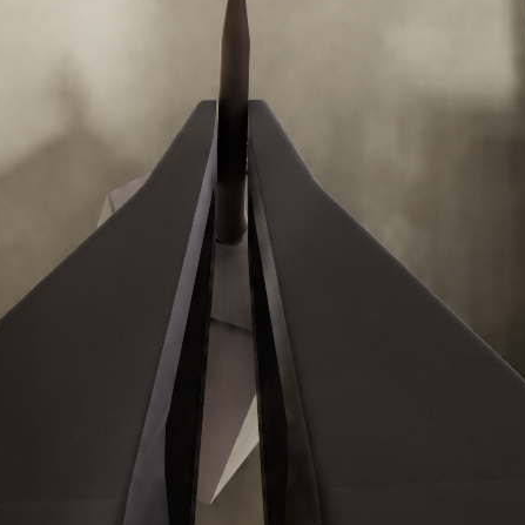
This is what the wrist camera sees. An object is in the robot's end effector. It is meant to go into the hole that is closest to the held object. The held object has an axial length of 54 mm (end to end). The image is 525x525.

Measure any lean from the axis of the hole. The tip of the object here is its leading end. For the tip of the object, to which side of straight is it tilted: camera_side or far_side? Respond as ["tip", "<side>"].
["tip", "far_side"]
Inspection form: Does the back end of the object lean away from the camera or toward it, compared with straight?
The back end leans 7° toward the camera.
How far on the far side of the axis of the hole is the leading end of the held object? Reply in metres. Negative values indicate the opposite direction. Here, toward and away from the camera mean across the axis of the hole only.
-0.0039
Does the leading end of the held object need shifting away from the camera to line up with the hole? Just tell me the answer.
Yes
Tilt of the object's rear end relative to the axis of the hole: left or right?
Left
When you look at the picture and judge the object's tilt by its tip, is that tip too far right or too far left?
The tip is too far right.
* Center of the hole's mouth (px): (225, 230)
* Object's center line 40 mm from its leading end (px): (235, 45)
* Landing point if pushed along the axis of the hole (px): (224, 245)
